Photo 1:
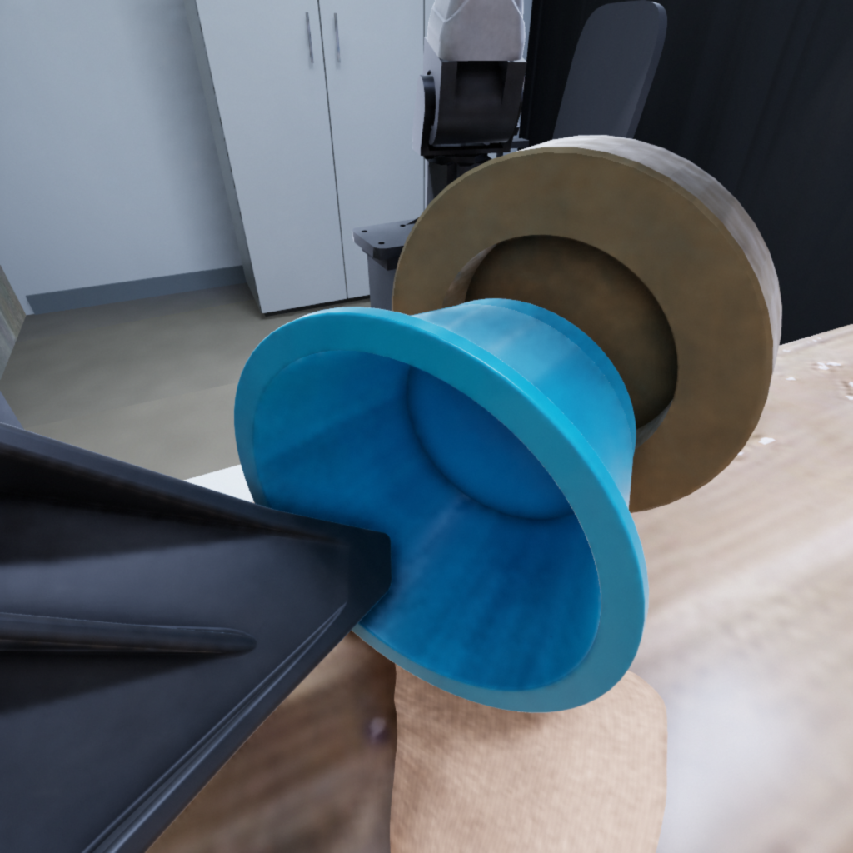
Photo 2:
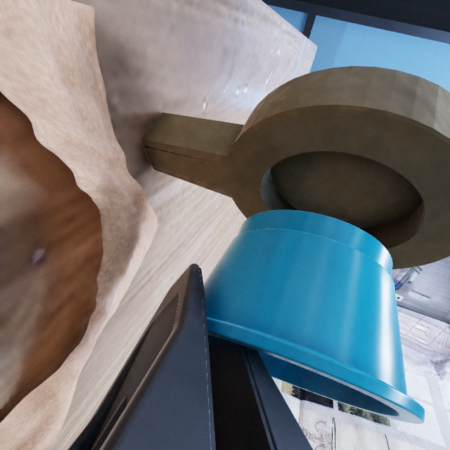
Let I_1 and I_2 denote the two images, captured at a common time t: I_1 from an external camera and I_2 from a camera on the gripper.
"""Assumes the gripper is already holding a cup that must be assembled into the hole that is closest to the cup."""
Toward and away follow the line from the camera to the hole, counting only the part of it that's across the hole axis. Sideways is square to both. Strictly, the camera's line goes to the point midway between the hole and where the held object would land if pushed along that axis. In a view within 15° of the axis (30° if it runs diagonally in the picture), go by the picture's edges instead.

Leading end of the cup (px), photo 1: (506, 419)
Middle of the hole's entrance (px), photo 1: (542, 363)
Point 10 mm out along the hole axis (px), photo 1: (524, 381)
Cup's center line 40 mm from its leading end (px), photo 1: (405, 530)
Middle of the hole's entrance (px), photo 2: (333, 209)
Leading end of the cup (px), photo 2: (309, 252)
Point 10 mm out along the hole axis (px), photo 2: (327, 230)
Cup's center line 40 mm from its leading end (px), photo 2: (280, 363)
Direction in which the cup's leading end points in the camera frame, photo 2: [0.35, -0.83, 0.43]
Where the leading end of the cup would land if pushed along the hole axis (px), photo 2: (323, 208)
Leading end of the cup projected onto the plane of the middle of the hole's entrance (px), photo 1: (545, 377)
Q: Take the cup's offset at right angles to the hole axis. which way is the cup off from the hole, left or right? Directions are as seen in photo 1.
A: right
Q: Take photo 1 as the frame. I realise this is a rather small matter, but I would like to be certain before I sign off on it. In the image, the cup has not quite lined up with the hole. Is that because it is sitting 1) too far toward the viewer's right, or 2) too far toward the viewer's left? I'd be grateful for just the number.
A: 1
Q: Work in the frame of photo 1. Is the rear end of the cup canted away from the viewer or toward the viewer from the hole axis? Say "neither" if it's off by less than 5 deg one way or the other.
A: neither
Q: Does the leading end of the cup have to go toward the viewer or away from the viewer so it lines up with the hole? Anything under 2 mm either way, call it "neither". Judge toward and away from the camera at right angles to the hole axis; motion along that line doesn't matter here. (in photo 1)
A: Toward
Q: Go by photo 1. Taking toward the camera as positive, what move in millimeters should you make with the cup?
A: 2.5 mm
